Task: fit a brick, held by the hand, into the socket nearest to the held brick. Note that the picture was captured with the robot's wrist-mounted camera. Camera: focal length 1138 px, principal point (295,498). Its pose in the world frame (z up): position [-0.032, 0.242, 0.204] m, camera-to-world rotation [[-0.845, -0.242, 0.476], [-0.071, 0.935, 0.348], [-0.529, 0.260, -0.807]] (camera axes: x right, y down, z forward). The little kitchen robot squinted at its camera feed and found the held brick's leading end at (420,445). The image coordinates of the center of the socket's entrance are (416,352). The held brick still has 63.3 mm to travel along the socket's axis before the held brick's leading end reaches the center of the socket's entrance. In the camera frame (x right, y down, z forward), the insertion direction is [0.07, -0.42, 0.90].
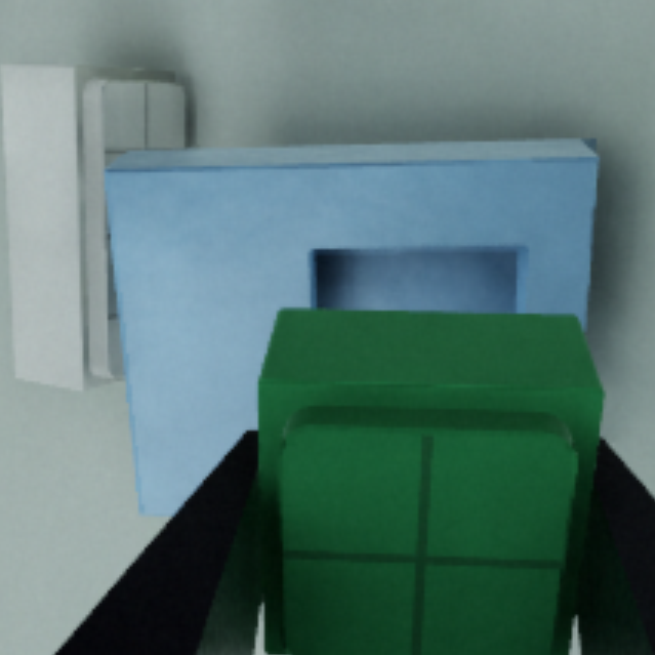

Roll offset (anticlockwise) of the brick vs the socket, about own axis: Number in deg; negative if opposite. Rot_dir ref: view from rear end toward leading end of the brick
-2

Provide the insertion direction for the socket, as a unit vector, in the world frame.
[0.47, -0.09, -0.88]

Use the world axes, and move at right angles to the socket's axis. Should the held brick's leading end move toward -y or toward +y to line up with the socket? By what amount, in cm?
0.93 cm +y

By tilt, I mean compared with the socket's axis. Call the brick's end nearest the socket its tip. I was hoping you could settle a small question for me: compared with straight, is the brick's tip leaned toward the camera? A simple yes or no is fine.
Yes

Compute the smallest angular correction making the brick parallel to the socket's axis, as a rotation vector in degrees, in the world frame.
[3, -1, 2]

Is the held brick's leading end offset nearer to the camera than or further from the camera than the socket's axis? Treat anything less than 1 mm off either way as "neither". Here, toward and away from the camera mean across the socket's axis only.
Nearer

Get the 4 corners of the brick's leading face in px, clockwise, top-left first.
(276,307), (580,314), (549,571), (281,560)

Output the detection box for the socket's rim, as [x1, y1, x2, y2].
[308, 245, 528, 450]

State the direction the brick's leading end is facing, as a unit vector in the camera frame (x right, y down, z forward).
[0.09, -0.48, 0.87]

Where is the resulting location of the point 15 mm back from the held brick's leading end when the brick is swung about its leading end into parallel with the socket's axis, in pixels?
(423,503)

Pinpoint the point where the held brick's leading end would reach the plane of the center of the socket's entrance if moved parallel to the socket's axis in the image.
(410,296)

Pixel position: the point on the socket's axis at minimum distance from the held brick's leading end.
(428,522)

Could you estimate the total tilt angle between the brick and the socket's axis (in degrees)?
4
